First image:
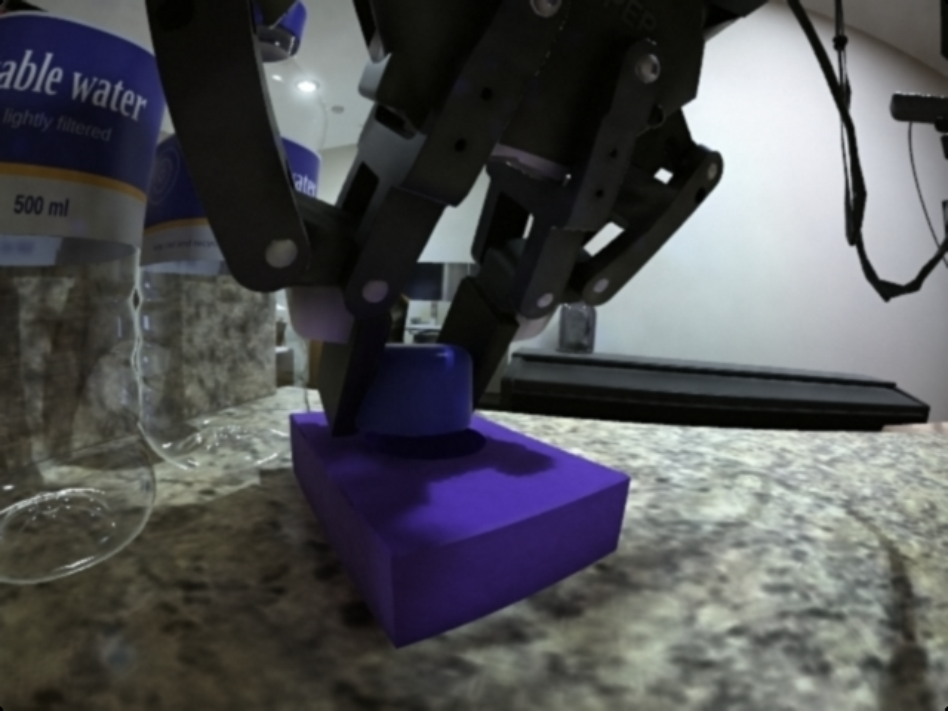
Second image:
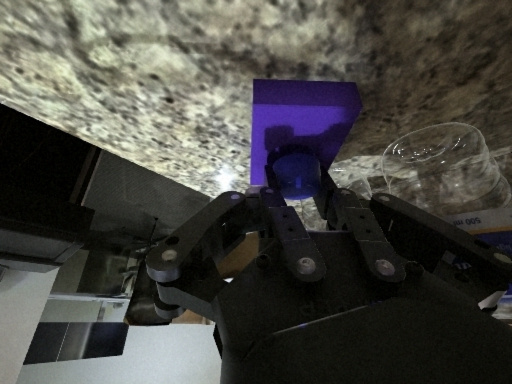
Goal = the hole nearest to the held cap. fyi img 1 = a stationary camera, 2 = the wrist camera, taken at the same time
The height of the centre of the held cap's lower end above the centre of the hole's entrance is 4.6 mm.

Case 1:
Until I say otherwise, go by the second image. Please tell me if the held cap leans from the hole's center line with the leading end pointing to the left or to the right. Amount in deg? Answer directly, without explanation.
right, 1°
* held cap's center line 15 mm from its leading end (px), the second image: (297, 185)
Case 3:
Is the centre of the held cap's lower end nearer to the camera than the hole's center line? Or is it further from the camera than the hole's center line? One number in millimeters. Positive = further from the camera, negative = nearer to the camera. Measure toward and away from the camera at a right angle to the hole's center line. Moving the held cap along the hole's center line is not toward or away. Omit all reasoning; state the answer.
1.8
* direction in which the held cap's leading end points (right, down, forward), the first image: [-0.02, 1.00, 0.06]
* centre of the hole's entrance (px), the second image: (290, 159)
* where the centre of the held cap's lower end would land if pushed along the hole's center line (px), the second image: (295, 160)
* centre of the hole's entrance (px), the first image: (425, 437)
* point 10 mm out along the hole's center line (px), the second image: (291, 171)
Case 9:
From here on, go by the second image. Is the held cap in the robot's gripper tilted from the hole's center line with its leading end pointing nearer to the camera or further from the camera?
nearer
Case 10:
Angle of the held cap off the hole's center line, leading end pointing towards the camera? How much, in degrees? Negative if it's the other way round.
3
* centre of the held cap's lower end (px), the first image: (412, 421)
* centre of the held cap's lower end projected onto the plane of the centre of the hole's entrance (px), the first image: (412, 438)
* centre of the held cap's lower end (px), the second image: (295, 166)
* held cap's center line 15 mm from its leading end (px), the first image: (412, 364)
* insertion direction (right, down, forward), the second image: [0.00, -0.88, 0.47]
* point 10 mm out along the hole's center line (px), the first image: (426, 401)
